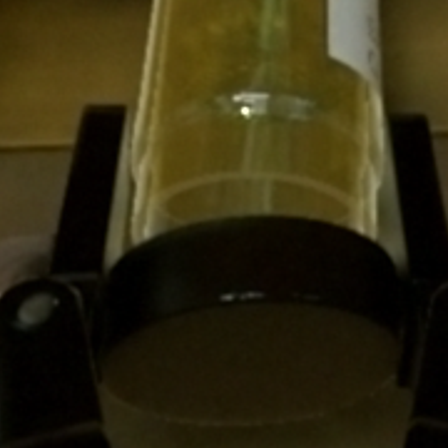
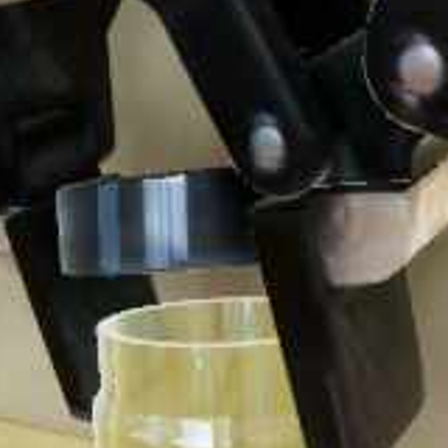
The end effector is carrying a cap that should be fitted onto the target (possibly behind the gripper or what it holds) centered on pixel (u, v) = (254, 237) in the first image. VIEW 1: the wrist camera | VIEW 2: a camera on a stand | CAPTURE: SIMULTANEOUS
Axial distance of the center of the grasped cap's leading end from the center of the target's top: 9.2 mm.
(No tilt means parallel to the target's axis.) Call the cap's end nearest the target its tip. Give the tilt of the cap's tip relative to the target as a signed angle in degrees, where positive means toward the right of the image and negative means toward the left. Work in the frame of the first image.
-3.6°

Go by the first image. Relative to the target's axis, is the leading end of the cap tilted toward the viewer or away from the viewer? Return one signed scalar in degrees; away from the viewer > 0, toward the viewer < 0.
-1.2

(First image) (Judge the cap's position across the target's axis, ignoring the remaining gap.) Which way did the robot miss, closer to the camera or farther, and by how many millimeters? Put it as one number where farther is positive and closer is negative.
-2.2 mm

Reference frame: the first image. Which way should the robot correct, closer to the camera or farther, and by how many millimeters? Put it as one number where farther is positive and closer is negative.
+2.2 mm
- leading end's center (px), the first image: (251, 286)
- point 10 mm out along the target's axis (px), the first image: (251, 299)
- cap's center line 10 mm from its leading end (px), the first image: (252, 354)
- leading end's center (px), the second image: (212, 259)
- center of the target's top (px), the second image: (224, 318)
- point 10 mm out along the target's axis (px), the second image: (221, 252)
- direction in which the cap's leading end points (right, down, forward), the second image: [0.07, 0.99, 0.08]
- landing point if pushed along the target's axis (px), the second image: (215, 321)
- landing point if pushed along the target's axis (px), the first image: (254, 230)

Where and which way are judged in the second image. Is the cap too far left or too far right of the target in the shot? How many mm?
Left, 1.4 mm

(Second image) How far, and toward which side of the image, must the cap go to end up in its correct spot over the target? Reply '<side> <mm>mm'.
right 1.4mm
